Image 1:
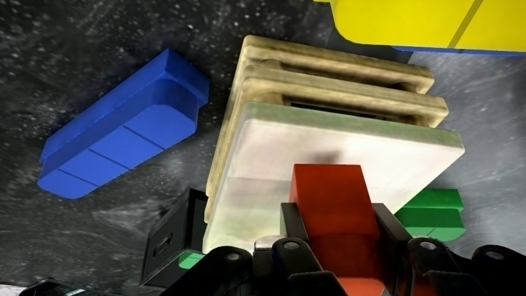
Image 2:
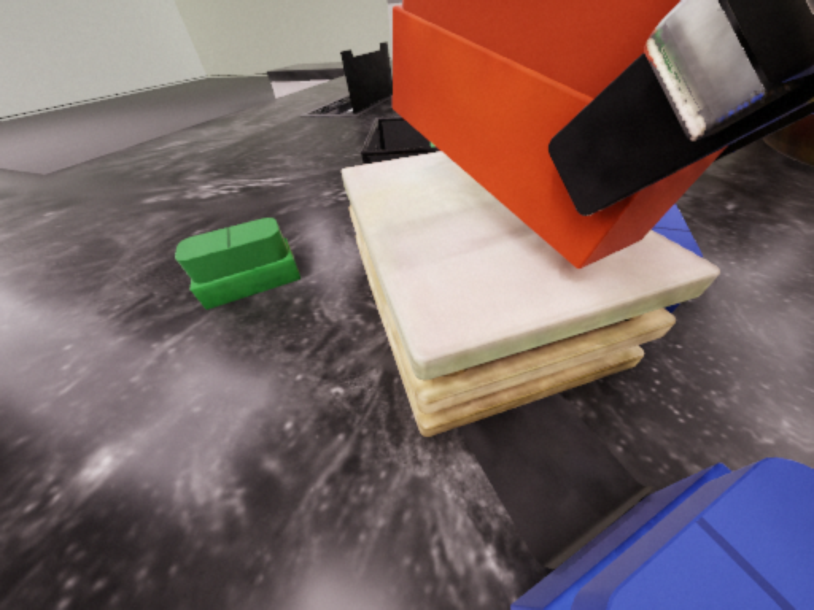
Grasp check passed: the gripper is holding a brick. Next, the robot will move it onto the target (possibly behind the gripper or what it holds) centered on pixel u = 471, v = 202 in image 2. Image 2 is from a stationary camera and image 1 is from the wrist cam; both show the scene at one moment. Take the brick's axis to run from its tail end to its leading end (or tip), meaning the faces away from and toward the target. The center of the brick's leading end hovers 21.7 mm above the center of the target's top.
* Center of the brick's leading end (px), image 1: (310, 242)
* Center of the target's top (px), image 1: (306, 213)
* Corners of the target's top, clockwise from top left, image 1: (244, 118), (470, 150), (338, 263), (200, 254)
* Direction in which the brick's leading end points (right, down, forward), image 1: [-0.02, -0.68, 0.73]
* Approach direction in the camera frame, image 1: [-0.03, -0.81, 0.59]
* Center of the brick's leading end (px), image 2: (490, 160)
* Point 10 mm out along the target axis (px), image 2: (473, 182)
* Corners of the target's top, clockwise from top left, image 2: (339, 168), (493, 141), (729, 270), (414, 363)
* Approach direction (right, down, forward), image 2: [0.07, 0.71, 0.70]
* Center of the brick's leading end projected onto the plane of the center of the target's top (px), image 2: (483, 208)
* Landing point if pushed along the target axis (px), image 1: (306, 207)
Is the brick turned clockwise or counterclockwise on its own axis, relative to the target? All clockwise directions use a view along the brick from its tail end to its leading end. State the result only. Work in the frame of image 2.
Counterclockwise
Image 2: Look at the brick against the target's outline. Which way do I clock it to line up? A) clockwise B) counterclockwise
A
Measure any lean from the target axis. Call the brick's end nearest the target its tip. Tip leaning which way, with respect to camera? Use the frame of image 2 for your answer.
Away from the camera.
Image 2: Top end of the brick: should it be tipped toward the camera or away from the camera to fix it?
away
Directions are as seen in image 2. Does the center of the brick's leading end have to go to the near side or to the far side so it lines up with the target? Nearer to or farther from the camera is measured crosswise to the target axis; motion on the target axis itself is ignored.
Far side
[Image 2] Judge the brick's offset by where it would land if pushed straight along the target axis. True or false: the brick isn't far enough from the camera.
True
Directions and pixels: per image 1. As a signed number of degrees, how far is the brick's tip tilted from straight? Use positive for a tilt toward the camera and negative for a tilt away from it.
-11°
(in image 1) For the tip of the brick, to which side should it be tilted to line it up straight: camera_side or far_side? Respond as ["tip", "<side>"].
["tip", "camera_side"]
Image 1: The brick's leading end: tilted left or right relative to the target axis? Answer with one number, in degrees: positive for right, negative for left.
-1
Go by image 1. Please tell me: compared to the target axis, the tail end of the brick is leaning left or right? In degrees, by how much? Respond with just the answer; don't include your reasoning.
1° right
